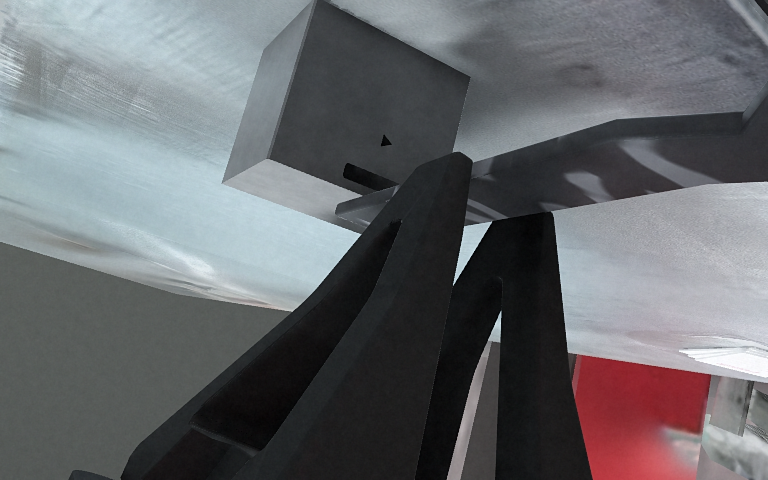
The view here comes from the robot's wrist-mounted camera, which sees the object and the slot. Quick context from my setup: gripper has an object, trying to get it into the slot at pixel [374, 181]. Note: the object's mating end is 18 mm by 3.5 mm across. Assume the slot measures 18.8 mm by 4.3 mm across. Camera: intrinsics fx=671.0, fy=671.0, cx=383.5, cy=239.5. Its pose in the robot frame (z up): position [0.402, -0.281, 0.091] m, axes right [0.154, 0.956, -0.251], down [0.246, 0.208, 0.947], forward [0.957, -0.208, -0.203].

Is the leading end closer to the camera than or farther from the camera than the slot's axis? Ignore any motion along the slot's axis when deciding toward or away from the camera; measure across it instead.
Closer

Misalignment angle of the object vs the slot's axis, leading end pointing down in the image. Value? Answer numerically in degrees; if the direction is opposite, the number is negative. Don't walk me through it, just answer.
1

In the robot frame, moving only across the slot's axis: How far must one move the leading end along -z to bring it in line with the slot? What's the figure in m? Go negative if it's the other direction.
0.0122

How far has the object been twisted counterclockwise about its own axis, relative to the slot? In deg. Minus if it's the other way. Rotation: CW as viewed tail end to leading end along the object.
-2

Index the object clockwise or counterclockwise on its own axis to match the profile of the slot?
Counterclockwise

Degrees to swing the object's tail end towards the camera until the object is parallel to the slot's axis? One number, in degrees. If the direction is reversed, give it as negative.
0

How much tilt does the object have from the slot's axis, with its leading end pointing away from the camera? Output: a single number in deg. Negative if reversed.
0

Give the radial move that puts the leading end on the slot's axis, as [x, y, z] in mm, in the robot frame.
[1.0, 1.3, -12.2]

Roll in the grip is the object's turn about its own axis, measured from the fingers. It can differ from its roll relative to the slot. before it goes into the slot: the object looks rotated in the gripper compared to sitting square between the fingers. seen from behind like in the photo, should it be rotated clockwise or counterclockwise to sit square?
clockwise

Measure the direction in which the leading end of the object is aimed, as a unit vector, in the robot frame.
[0.79, -0.61, 0.01]

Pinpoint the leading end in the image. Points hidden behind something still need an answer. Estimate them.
(366, 221)

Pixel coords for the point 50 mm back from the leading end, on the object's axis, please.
(483, 194)

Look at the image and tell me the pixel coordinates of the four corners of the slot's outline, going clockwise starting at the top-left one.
(346, 161), (406, 186), (402, 201), (341, 177)

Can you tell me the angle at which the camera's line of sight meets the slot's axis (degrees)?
28°

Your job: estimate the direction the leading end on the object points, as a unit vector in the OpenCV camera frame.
[-0.46, 0.08, 0.88]

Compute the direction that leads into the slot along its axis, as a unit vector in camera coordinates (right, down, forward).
[-0.47, 0.07, 0.88]

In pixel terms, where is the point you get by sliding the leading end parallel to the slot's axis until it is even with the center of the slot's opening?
(357, 223)
